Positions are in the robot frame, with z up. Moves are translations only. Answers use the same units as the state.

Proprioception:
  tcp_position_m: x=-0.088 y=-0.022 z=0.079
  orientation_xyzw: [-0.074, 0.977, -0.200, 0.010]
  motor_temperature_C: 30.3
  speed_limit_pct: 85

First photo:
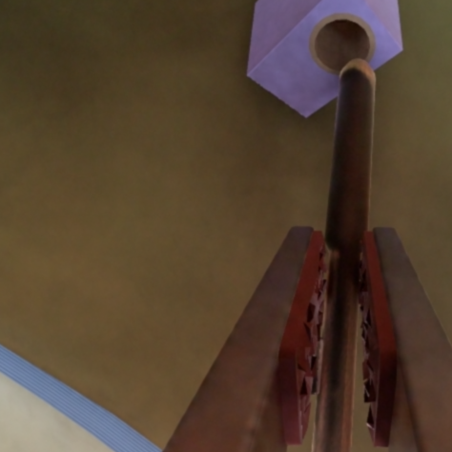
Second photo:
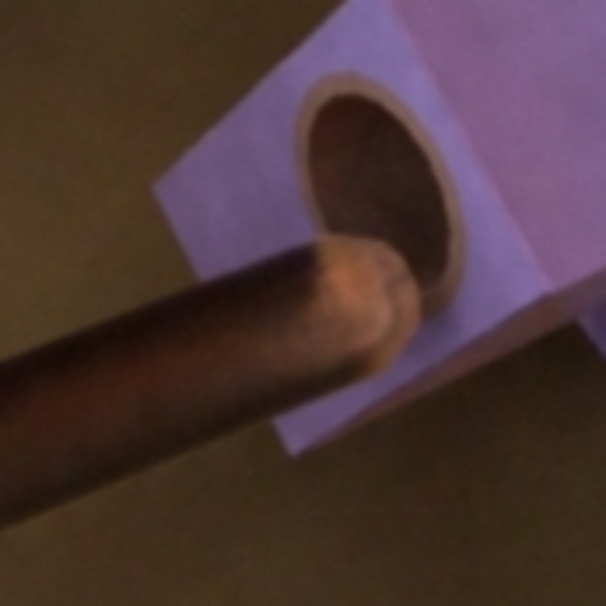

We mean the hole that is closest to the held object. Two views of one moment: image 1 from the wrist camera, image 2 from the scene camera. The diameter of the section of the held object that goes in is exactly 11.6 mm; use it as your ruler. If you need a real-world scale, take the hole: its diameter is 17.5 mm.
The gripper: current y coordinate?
-0.022 m
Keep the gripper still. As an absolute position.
x=-0.088 y=-0.022 z=0.079
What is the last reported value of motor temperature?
30.3 C
